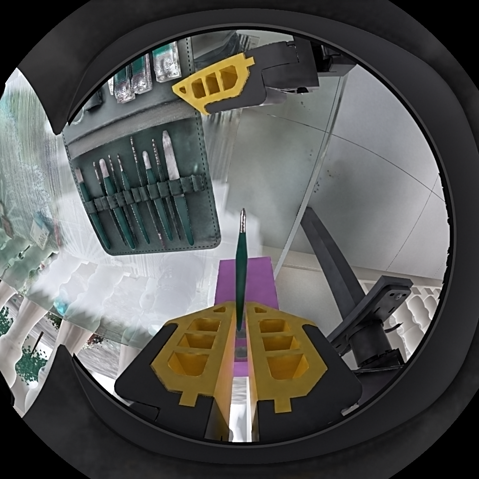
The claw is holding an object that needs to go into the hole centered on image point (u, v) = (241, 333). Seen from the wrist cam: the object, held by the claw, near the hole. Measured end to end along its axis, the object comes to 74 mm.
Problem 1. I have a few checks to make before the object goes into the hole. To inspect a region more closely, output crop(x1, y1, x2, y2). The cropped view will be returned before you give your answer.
crop(190, 280, 290, 380)
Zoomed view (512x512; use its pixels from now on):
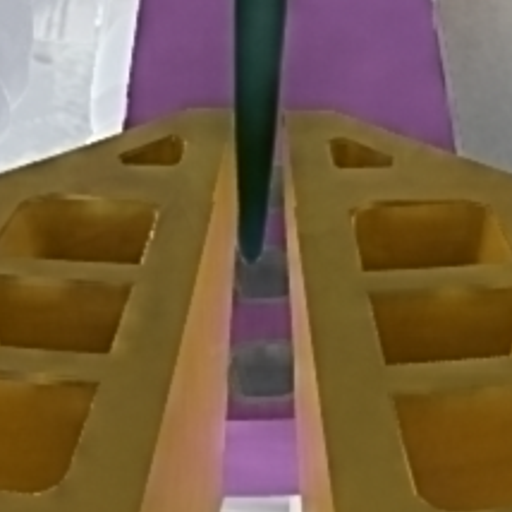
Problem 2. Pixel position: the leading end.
(250, 259)
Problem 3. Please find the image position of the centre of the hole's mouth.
(265, 273)
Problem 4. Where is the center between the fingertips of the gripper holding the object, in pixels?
(256, 146)
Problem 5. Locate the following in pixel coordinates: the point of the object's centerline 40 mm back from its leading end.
(261, 6)
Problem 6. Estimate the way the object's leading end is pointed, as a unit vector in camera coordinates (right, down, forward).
[-0.03, 0.86, 0.50]
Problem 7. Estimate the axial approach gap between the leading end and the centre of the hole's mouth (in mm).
16.0 mm
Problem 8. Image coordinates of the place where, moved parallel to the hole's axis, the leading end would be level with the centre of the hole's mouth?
(263, 318)
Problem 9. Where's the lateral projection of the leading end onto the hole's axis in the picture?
(253, 211)
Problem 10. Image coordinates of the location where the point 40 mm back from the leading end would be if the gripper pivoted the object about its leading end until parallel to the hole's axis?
(200, 30)
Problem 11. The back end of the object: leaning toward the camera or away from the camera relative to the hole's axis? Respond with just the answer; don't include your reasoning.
away
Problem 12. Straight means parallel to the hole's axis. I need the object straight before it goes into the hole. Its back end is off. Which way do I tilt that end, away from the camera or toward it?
Toward the camera.
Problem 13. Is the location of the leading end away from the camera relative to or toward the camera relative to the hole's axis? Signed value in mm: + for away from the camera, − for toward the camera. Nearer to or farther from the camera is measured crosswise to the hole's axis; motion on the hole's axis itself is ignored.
-6.4
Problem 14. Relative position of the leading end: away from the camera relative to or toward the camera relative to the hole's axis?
toward
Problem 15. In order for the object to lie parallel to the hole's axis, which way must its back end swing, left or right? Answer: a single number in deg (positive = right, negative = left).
-7.9
